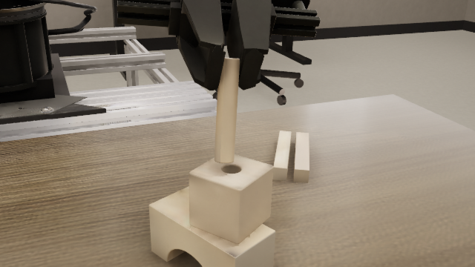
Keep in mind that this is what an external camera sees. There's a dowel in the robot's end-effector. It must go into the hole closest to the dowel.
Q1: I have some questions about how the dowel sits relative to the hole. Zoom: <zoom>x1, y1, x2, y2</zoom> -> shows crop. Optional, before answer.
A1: <zoom>160, 80, 290, 210</zoom>
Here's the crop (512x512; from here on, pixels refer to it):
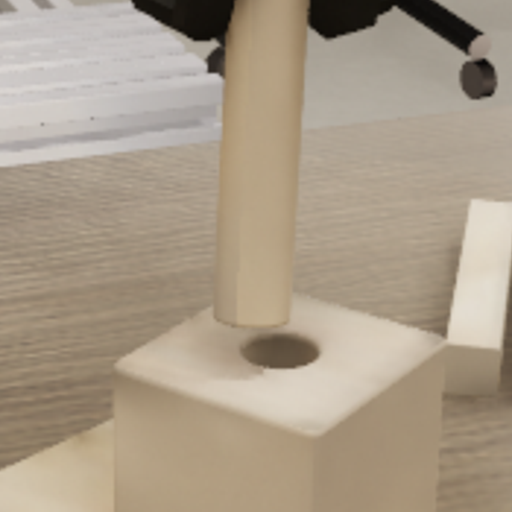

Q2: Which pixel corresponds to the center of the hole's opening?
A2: (280, 348)

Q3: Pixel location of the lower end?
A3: (251, 320)

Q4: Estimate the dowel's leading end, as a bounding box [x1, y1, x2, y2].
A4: [211, 311, 290, 329]

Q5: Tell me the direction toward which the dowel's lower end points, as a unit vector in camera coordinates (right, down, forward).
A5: [-0.06, 0.98, 0.17]

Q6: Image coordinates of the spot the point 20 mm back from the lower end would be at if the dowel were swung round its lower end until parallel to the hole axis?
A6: (253, 162)

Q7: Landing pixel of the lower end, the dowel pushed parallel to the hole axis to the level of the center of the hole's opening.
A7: (250, 362)

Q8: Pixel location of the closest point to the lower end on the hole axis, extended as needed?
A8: (280, 307)

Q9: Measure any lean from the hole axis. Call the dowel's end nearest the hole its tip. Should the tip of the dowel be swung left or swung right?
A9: It should be swung right.

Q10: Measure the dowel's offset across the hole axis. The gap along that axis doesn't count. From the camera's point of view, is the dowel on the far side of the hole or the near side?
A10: The near side

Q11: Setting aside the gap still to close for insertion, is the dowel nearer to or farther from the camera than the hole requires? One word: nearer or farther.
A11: nearer

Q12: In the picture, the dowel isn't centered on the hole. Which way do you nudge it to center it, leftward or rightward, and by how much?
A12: Rightward, 3.5 mm

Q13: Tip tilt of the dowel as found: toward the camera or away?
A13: As found, the tip is tilted 13.2° toward the camera.

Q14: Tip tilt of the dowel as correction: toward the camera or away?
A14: As correction, the tip should be tilted 13.2° away from the camera.
